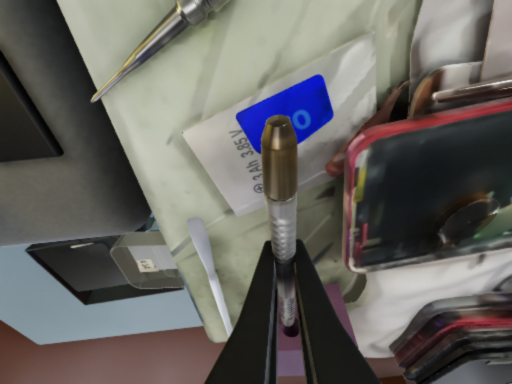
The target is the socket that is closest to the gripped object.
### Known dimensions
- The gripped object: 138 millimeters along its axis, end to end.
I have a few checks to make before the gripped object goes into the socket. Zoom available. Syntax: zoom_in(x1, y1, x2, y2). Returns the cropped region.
zoom_in(240, 260, 340, 360)
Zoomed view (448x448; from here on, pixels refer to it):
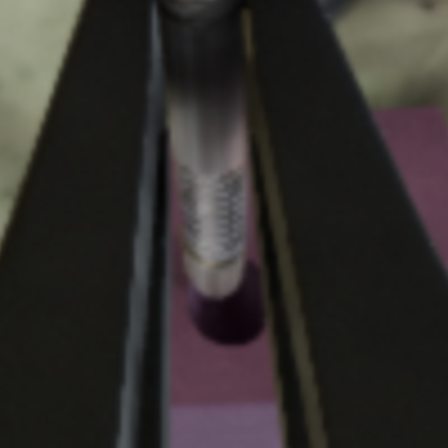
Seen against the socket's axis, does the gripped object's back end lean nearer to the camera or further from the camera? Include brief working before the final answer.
If it were straight, the gripped object would be seen about 24° from end-on
It's seen about 13° from end-on
Its back end leans 24 - 13 = 11° nearer to the camera, so its leading end points further from the camera
Final answer: nearer
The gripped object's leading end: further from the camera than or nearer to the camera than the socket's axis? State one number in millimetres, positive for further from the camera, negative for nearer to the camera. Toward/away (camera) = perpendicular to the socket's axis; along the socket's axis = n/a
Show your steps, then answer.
Leading end at (215, 275), socket at (229, 298)
Gap along the axis ≈ 2.9 mm
Pushed straight in, it lands at (216, 285)
Its miss has a component of 14.1 px further from the camera
Scale that way ≈ 7.66 px/mm
Offset = 14.1 / 7.66 = 1.8 mm
Final answer: 1.8
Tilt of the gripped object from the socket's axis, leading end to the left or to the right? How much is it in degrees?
left, 1°
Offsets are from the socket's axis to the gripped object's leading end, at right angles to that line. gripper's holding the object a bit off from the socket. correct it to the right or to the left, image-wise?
to the right
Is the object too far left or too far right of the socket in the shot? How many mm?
Left, 1.6 mm
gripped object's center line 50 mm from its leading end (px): (209, 149)
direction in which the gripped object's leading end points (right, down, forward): [0.12, 0.67, 0.73]
